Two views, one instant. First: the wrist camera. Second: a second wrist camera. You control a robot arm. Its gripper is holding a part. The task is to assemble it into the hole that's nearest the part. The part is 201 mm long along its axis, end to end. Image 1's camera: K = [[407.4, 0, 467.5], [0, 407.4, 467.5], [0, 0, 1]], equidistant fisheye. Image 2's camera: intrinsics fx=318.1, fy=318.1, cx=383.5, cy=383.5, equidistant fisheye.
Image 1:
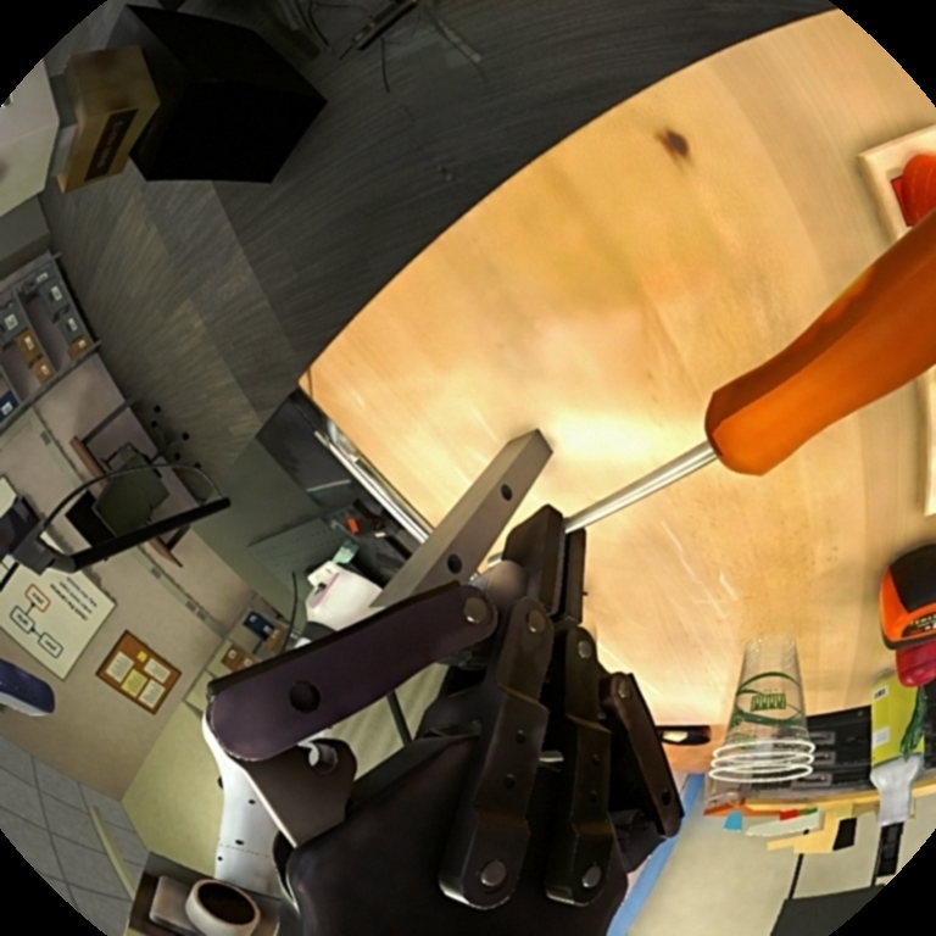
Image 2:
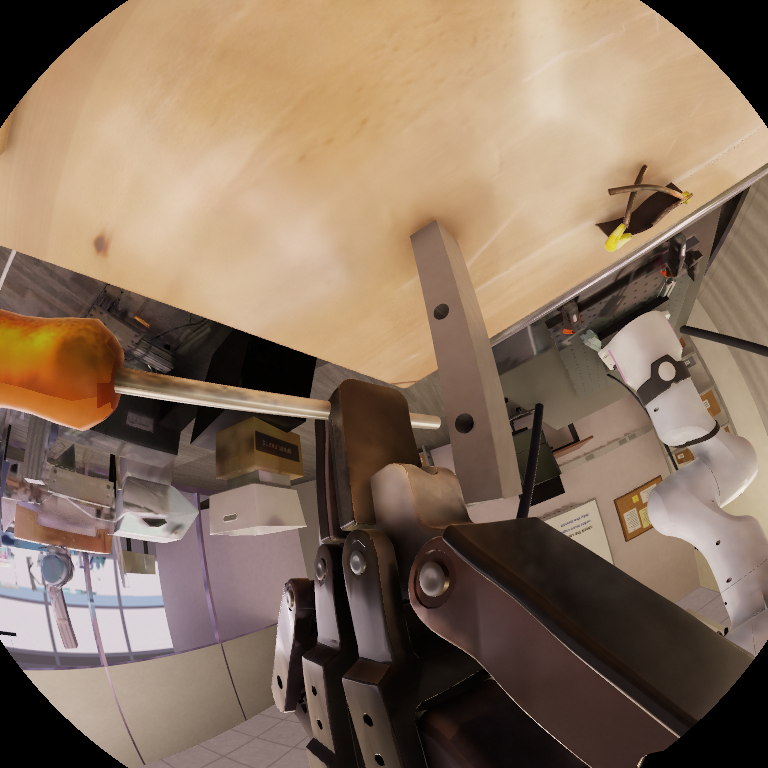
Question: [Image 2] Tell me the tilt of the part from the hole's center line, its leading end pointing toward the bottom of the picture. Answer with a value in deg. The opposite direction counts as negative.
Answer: -5
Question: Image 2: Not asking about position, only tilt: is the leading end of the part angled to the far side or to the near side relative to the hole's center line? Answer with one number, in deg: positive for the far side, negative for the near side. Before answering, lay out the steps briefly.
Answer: Leading end at (436,422)
50 mm back along its center line: (289,406)
If it were straight, that would be at (312,393)
The difference has a component of 23.5 px to the far side
At about 2.35 px/mm, that's 23.5 / 2.35 = 10.0 mm
Its back end leans asin(10.0 / 50) = 12° that way, so its leading end points to the near side
Final answer: -12
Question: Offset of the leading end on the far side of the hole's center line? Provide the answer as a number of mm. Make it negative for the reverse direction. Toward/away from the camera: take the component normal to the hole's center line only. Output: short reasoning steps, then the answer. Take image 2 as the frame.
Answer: Image 2: leading end at (436,422), hole at (464,423)
Image 1: leading end at (491,562), hole at (454,564)
Let g be the gap along the axis, d the offset away from image 2's camera, and s the offset downward in image 2
s ≈ 2.0 mm
In image 2 it looks 8.8 mm out along the axis: 0.47 g + 0.88 d - 0.02 s = 8.8
In image 1 it looks 13.5 mm out along the axis: 0.67 g - 0.11 d - 0.74 s = 13.5
Solving: g = 22.1 mm, d = -1.7 mm
Final answer: -1.7
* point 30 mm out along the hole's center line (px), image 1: (509,553)
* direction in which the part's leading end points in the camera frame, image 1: [-0.54, 0.46, 0.70]
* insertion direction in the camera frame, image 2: [0.66, 0.21, 0.72]
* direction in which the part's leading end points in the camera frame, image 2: [0.81, 0.15, 0.57]
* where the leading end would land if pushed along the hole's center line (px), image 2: (466,429)
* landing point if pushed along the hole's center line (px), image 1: (452,569)
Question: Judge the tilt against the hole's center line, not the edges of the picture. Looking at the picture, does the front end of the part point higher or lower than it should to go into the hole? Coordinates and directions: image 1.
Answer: lower
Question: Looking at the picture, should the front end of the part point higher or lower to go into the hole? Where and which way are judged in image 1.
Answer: higher
